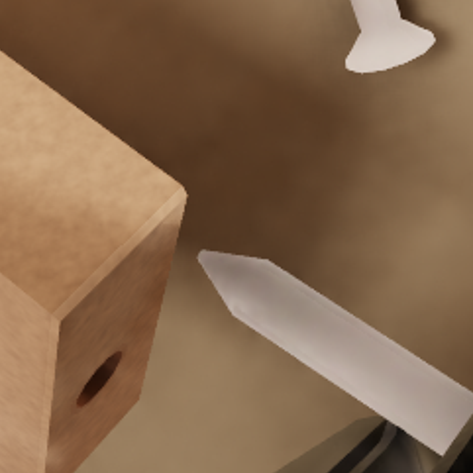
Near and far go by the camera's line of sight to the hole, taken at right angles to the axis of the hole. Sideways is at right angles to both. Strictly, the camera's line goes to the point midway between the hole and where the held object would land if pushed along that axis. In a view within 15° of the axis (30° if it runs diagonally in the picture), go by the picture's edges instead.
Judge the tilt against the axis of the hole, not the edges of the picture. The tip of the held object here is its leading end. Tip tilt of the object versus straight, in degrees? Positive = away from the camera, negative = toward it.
+4°
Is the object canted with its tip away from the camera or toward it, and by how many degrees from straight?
Tip away from the camera, 4°
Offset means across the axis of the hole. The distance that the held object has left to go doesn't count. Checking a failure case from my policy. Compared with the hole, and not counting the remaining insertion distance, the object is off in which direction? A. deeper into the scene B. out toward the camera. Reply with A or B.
B
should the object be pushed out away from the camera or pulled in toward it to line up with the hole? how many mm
pushed out away from the camera, 8.7 mm
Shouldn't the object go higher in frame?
No
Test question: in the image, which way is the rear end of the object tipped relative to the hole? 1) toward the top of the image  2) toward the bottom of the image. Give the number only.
1
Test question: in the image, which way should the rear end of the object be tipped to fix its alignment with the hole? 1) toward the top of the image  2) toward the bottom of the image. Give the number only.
2
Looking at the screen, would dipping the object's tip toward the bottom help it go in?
No
